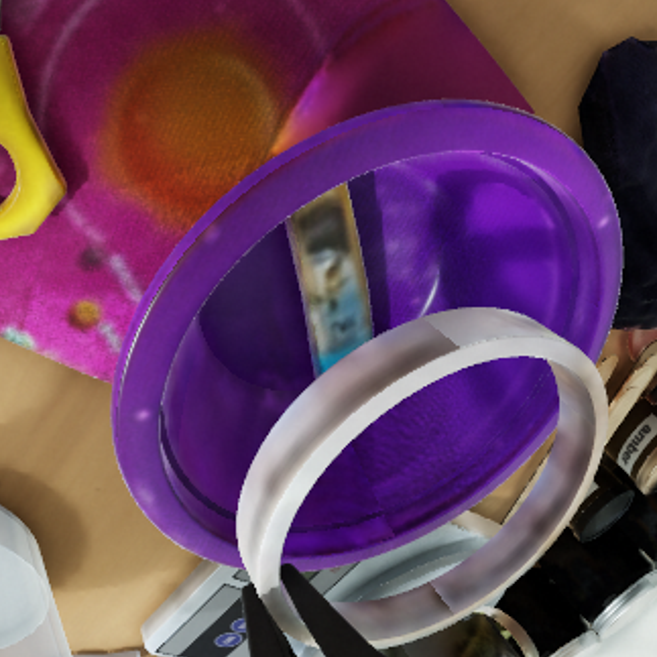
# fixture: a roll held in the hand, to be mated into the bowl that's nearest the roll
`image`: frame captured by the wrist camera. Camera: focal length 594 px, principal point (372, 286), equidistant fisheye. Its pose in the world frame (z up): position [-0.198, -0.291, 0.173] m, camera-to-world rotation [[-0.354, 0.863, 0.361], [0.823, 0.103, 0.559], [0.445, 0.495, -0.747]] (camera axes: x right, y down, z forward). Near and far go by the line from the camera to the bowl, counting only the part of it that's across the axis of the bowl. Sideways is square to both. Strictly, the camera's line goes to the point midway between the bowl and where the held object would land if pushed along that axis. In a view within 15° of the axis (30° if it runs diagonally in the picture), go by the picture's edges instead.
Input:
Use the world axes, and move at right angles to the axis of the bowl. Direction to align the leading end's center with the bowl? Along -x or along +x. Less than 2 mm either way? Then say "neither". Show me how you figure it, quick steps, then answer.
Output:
Move right ≈ 11.1 mm, along [-0.76, 0.65, 0.00]
Move to the far side ≈ 1.3 mm, along [0.65, 0.76, 0.00]
x: 11.1 × -0.76 + 1.3 × 0.65 = -7.6 mm
=> -x
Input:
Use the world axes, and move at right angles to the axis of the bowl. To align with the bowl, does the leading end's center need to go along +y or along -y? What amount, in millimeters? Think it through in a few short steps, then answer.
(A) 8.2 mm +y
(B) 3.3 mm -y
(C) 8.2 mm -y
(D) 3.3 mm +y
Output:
Move right ≈ 11.1 mm, along [-0.76, 0.65, 0.00]
Move to the far side ≈ 1.3 mm, along [0.65, 0.76, 0.00]
y: 11.1 × 0.65 + 1.3 × 0.76 = 8.2 mm
=> A
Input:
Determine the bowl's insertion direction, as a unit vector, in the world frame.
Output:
[0.00, 0.00, -1.00]
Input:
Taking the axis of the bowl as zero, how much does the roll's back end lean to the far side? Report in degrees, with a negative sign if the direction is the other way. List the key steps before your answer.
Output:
Leading end at (426, 484)
10 mm back along its center line: (448, 509)
If it were straight, that would be at (447, 513)
The difference has a component of 2.2 px to the near side
At about 1.89 px/mm, that's 2.2 / 1.89 = 1.2 mm
Its back end leans asin(1.2 / 10) = 7° that way, so its leading end points to the far side
=> -7
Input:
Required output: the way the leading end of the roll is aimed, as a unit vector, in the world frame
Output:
[0.13, 0.04, -0.99]
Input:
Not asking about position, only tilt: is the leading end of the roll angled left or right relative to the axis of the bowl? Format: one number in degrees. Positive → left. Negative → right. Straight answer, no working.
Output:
4
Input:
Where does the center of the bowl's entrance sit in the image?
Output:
(413, 396)
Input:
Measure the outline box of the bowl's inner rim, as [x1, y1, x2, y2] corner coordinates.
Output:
[160, 154, 601, 556]
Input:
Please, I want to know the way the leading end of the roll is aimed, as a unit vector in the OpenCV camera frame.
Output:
[-0.45, -0.37, 0.81]
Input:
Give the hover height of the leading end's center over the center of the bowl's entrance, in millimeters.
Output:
25.3 mm
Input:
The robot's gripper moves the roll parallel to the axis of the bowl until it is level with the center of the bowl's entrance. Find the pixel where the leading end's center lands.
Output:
(379, 418)
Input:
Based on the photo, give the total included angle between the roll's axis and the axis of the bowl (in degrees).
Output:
8°
